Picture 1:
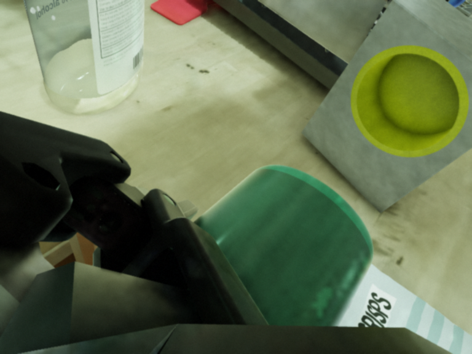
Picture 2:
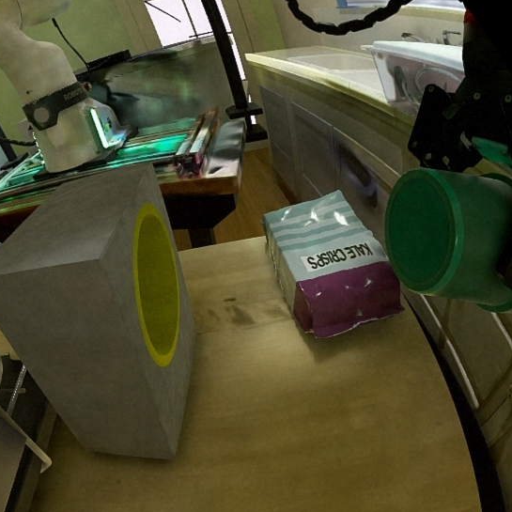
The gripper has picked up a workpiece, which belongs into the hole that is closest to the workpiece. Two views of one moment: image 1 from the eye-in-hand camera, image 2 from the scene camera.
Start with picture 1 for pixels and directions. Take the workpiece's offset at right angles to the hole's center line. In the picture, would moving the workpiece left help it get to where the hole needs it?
Yes
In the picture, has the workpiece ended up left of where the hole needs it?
No
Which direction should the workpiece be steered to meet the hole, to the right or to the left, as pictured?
It should be steered to the left.
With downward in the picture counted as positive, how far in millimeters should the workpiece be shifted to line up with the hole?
-2 mm
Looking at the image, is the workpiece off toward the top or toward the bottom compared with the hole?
It's off toward the bottom of the image.
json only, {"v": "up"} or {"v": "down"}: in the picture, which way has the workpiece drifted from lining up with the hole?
{"v": "down"}
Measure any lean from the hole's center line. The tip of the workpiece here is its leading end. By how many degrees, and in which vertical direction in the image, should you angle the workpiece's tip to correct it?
15° down
